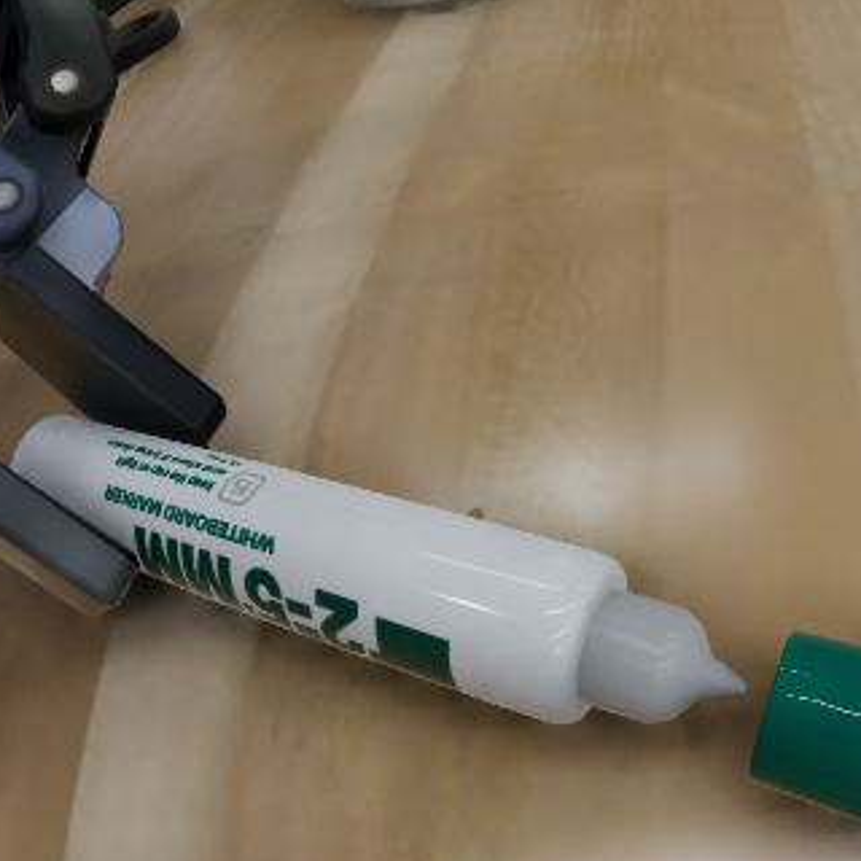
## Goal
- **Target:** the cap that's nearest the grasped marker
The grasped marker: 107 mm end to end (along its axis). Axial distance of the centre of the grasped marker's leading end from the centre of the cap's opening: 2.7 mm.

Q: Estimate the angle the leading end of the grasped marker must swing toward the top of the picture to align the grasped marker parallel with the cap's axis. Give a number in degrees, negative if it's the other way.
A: 0.1

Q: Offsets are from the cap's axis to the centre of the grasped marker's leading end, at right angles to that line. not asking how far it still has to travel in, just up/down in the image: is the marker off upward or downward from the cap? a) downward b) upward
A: b

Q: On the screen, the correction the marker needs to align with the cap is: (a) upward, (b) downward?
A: (b) downward

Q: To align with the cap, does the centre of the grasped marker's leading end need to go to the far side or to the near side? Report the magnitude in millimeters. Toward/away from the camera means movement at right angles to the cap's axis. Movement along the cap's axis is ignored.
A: Hard to tell from this view: somewhere between 11 mm to the near side and 8 mm to the far side. I'd look again from closer, or from another side.

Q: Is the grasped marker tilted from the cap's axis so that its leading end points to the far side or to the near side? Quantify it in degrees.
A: 0.3° to the far side

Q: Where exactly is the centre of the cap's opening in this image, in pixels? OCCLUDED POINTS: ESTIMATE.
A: (771, 704)

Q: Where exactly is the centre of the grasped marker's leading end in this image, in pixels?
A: (745, 689)

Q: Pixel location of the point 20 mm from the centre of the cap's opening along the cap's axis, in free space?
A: (579, 646)

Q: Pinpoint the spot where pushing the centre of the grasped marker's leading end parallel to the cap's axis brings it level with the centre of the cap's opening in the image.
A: (772, 697)
